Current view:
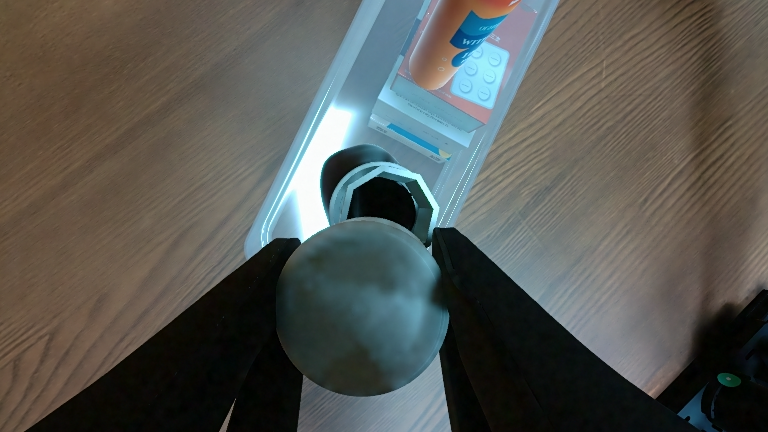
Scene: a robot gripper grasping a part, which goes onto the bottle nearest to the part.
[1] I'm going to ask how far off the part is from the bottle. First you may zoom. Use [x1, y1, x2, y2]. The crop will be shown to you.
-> [160, 42, 550, 432]
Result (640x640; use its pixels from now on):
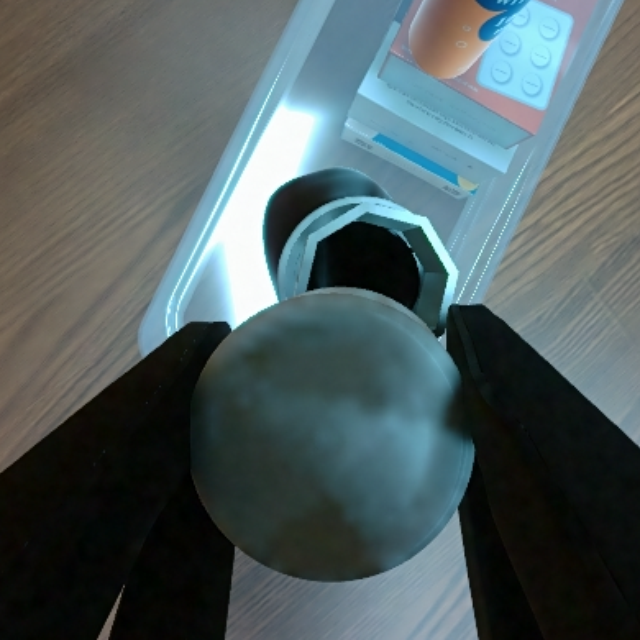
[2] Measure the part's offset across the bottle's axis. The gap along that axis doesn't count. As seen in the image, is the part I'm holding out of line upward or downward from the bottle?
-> downward
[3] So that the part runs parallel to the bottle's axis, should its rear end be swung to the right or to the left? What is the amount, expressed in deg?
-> 10° right
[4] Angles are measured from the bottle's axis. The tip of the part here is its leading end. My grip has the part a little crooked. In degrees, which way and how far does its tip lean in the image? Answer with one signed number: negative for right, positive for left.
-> -10°
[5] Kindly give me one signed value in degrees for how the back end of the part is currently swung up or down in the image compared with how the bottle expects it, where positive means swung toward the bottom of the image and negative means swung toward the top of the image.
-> -2°
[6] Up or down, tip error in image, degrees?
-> Down 2°
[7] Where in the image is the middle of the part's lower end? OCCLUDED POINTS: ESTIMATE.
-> [340, 400]
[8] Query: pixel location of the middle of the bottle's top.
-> [378, 286]
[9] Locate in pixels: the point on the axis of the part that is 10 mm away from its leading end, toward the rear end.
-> [334, 423]
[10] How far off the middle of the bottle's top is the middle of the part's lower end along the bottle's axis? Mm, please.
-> Can't tell exactly from nearly end-on: probably 0 to 11 mm. A side view would help.
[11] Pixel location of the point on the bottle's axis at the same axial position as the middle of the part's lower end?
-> [387, 288]
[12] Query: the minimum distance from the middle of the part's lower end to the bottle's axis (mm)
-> 16
